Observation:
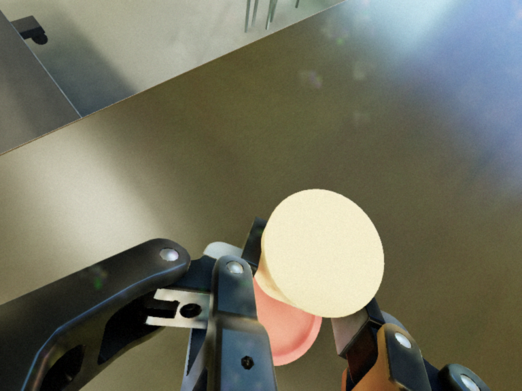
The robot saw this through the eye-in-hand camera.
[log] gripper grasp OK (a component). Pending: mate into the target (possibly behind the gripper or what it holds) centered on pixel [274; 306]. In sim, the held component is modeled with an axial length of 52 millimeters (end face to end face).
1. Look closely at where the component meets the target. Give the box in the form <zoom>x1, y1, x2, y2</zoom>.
<zoom>110, 71, 430, 391</zoom>
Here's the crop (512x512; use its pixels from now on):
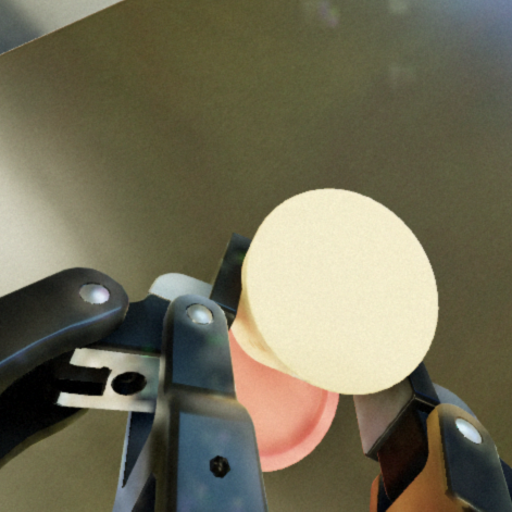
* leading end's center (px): x=280, y=309
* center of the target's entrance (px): x=263, y=376
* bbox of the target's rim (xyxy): [194, 306, 329, 456]
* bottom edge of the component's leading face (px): x=283, y=368
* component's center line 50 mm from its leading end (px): x=341, y=283
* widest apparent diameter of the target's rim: 151 px
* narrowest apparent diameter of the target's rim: 134 px
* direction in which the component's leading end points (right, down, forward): [-0.19, 0.38, 0.91]
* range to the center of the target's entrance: 14.3 cm
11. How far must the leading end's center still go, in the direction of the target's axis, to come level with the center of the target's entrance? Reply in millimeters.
Unclear from nearly end-on: probably 0 to 13 mm. A look from the side would settle it.
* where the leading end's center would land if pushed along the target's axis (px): x=278, y=310
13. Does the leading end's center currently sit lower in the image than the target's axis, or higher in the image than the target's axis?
higher
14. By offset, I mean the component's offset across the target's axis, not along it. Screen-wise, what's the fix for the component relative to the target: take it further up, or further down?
Take it further down on the screen.
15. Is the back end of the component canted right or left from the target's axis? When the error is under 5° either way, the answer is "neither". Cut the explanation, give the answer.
neither
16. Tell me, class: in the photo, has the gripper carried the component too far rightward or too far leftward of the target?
It has carried it too far rightward.
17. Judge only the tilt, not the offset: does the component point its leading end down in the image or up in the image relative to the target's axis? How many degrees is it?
down, 3°
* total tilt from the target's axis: 3°
